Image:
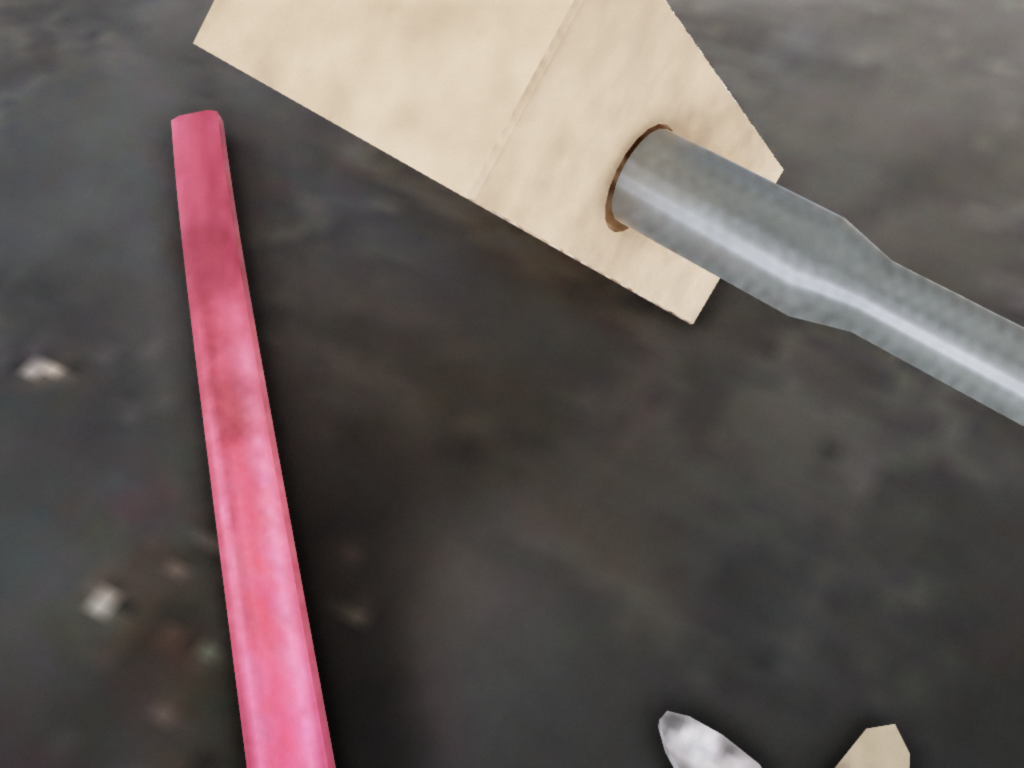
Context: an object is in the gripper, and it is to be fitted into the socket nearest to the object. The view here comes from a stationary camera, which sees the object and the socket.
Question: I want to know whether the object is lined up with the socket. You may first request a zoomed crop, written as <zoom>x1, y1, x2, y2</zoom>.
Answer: <zoom>454, 0, 1024, 570</zoom>
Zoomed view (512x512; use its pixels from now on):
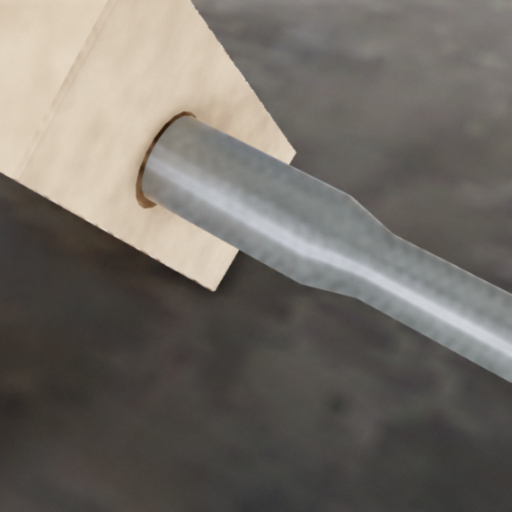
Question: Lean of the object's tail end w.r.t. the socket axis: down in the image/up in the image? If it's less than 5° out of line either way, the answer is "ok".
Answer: ok
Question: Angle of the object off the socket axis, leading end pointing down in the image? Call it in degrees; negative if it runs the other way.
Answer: -1
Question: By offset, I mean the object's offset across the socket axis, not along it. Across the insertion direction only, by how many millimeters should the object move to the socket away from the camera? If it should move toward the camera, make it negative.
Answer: +3.2 mm
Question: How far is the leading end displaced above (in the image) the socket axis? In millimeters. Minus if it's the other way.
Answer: 0.5
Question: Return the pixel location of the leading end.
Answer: [169, 158]
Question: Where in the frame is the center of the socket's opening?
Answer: [167, 160]
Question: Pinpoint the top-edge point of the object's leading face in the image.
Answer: [192, 116]
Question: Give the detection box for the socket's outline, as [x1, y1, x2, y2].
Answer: [135, 111, 197, 208]
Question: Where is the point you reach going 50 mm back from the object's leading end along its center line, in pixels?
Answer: [467, 315]
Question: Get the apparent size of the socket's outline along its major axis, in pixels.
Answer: 107 px
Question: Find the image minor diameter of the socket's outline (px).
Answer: 43 px
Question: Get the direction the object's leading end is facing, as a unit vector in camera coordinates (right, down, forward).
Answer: [-0.76, -0.51, 0.42]
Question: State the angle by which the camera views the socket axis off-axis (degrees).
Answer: 66°
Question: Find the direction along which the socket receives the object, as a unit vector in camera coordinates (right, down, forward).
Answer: [-0.76, -0.49, 0.42]
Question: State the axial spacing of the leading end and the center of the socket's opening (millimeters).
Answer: 1.6 mm
